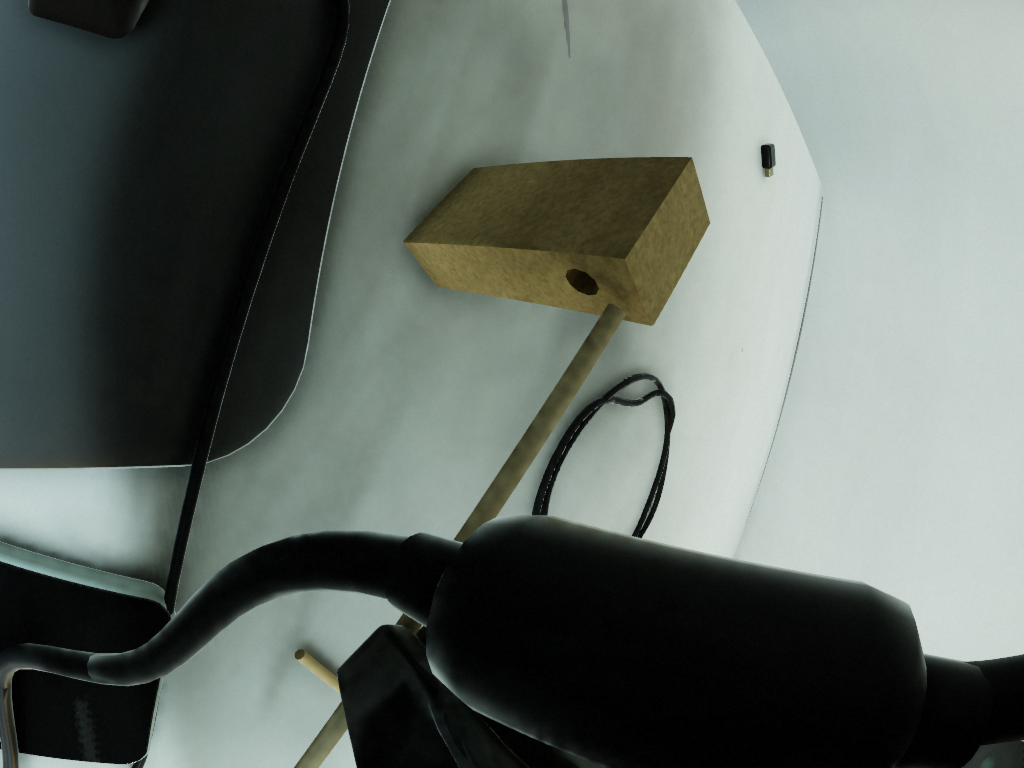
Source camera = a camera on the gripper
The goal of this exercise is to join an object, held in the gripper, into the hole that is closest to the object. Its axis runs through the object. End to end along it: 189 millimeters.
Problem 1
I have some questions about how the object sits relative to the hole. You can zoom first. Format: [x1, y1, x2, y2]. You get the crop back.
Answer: [500, 250, 700, 450]
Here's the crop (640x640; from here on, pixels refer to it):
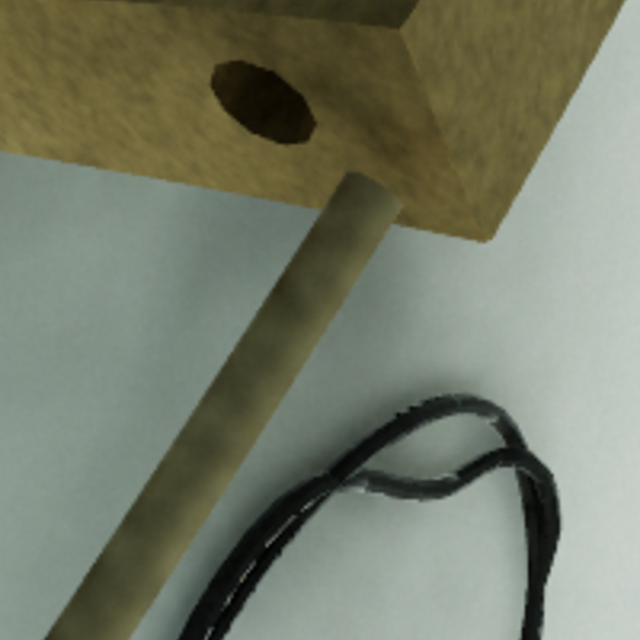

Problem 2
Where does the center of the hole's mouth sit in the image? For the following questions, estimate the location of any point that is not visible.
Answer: x=262, y=103

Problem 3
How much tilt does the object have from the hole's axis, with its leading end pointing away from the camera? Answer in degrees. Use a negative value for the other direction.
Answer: -15.3

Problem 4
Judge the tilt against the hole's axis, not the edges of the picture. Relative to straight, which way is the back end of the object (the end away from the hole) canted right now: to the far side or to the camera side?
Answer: Far side

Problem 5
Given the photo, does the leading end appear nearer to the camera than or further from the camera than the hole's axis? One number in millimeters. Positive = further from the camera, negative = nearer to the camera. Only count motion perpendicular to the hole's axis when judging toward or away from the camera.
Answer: -4.5

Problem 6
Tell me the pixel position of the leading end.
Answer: x=374, y=190

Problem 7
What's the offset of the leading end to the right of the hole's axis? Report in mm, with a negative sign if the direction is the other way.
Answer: 9.3

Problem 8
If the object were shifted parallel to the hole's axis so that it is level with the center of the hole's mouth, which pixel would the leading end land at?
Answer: x=398, y=151
